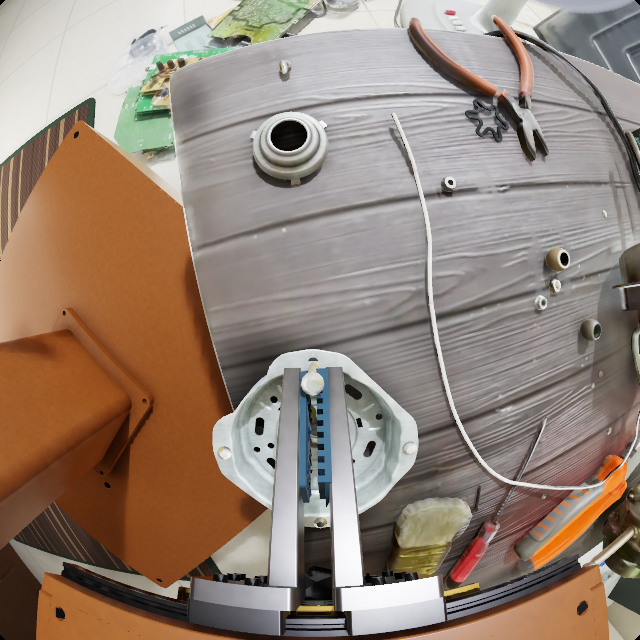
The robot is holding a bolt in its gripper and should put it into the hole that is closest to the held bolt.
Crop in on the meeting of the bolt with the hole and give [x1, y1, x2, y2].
[260, 310, 360, 410]
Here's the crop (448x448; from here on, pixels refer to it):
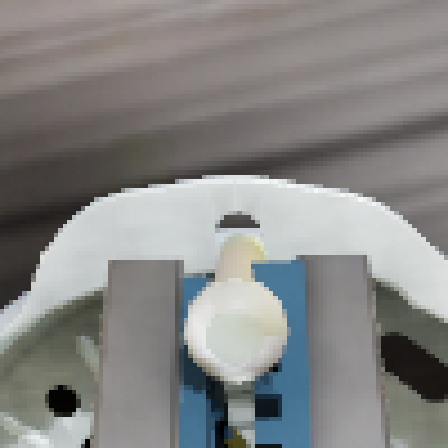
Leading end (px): (242, 253)
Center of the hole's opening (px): (237, 235)
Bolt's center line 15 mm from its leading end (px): (238, 297)
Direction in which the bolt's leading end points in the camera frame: [0.00, -0.08, 1.00]
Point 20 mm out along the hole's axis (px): (236, 291)

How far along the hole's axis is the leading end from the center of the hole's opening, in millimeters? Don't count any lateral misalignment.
Hard to tell from nearly end-on: roughly 1 to 16 mm. A look from the side would settle it.
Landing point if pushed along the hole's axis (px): (242, 219)
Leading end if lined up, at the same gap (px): (237, 271)
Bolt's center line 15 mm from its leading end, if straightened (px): (241, 302)

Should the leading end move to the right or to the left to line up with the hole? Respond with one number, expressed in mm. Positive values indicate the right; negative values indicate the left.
0

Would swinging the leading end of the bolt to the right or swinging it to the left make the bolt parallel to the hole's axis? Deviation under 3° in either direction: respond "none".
none

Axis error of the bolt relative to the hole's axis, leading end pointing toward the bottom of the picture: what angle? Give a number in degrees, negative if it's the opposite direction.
1
